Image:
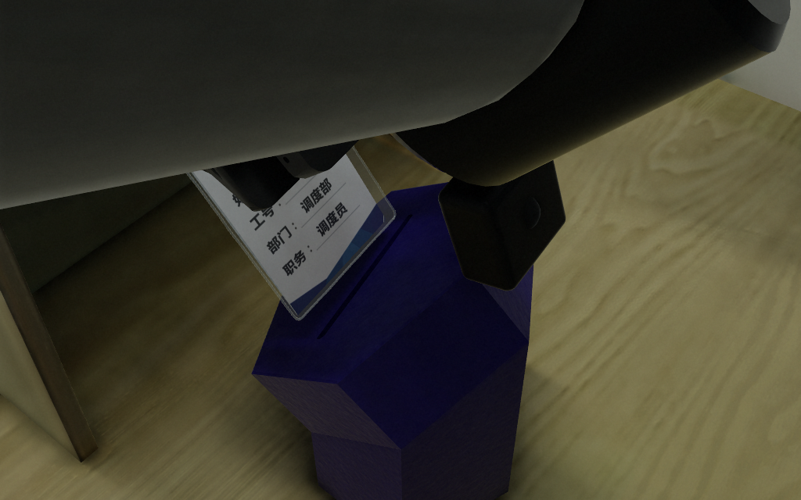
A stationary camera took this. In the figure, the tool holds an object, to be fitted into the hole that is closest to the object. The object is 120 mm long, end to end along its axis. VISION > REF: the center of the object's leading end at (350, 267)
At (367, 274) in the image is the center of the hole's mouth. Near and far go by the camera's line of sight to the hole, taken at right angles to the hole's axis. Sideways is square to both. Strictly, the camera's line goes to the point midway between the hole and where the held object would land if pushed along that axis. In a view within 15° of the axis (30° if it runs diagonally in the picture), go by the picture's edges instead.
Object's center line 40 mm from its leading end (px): (304, 199)
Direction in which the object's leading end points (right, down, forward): [0.49, 0.76, 0.43]
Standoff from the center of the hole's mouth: 7.1 mm
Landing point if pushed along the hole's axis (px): (359, 278)
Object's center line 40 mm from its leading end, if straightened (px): (295, 206)
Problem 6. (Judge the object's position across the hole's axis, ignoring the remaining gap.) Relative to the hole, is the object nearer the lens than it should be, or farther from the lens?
Farther
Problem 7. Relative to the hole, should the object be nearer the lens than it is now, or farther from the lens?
Nearer
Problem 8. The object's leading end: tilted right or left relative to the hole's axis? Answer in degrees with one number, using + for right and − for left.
-7
